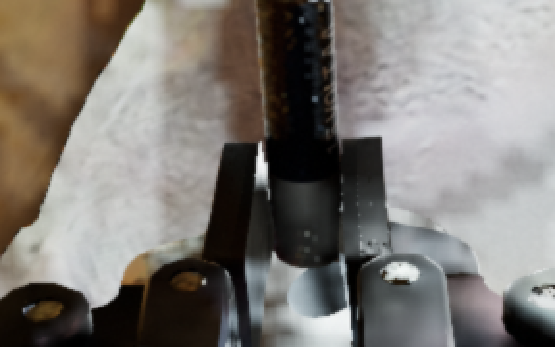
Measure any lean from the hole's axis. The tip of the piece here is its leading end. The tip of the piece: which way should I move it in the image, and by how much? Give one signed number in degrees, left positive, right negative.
-15.1°
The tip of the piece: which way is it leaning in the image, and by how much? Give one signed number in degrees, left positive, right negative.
15.1°
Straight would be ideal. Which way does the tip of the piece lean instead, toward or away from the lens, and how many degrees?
Toward the lens, 2.6°
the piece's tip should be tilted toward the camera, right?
no
